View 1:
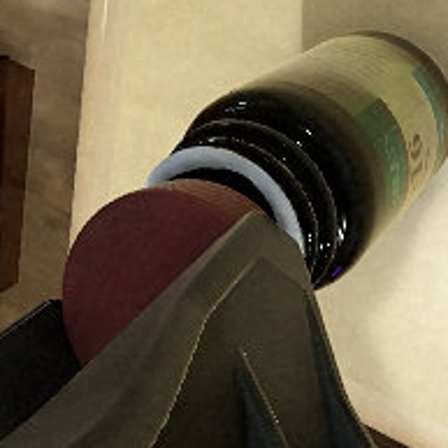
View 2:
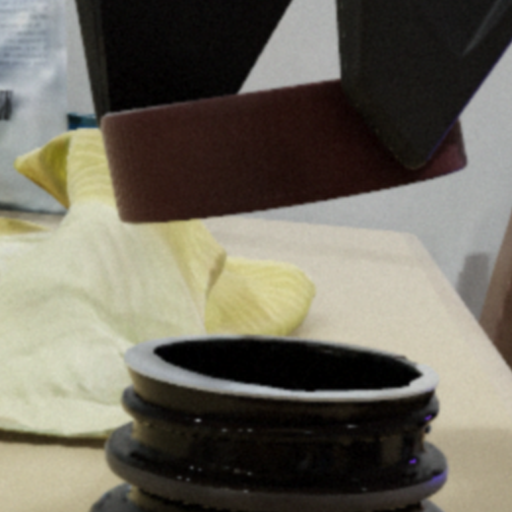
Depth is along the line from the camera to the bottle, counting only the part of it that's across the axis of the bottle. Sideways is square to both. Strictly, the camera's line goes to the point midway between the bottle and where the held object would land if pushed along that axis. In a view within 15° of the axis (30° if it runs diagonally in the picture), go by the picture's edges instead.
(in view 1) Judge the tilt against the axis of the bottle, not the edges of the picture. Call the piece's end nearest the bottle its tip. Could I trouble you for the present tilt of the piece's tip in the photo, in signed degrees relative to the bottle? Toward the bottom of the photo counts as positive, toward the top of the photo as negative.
+8°
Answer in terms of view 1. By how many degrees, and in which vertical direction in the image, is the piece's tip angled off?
8° down
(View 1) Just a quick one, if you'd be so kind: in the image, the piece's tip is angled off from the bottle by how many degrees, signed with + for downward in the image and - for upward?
+8°
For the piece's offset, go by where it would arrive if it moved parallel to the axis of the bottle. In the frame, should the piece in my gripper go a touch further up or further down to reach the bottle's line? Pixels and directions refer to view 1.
up
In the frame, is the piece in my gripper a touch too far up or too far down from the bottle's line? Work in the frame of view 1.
down
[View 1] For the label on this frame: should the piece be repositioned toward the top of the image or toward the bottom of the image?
Top
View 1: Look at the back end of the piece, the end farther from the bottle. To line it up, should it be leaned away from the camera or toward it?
Away
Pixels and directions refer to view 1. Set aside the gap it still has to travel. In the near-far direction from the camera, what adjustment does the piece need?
Move it farther from the camera.
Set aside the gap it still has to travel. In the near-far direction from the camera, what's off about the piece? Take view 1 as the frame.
It's too near the camera.
